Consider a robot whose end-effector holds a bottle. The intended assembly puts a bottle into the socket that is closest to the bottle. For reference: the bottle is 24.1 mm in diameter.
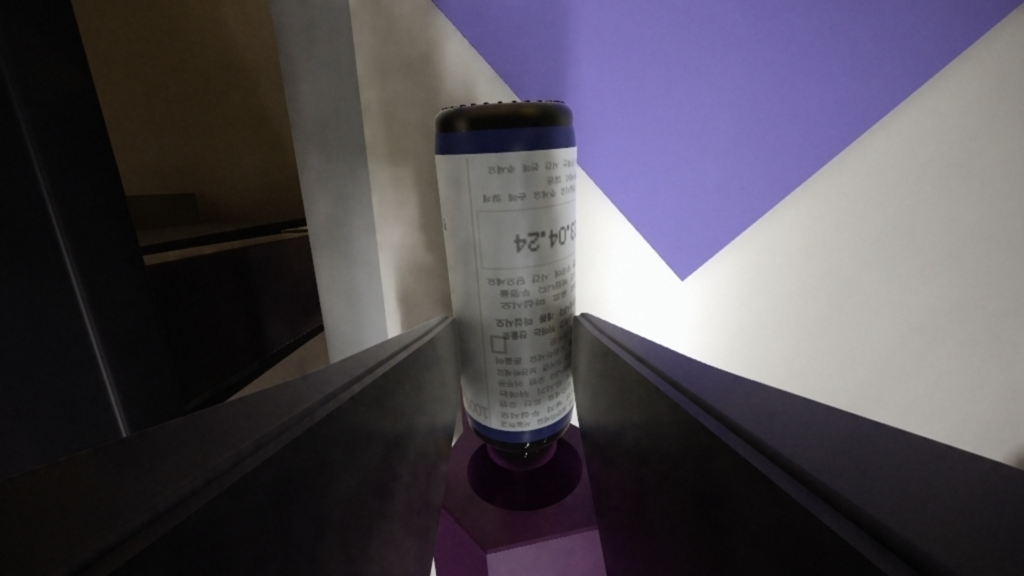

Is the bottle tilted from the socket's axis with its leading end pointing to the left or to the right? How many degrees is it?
Left, 1°
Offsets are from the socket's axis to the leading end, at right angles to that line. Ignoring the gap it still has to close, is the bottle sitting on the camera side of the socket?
No
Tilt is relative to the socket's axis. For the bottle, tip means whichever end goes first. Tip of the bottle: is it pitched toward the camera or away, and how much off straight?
Away, 6°
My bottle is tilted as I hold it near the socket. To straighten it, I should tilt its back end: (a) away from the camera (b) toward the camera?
a
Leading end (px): (521, 443)
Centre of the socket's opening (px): (524, 464)
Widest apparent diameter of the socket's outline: 116 px
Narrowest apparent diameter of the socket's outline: 81 px
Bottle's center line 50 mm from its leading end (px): (509, 228)
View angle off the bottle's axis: 47°
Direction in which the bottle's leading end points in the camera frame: [0.05, 0.93, 0.36]
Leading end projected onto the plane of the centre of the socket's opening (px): (522, 457)
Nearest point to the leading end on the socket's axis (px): (523, 449)
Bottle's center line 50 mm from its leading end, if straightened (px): (506, 224)
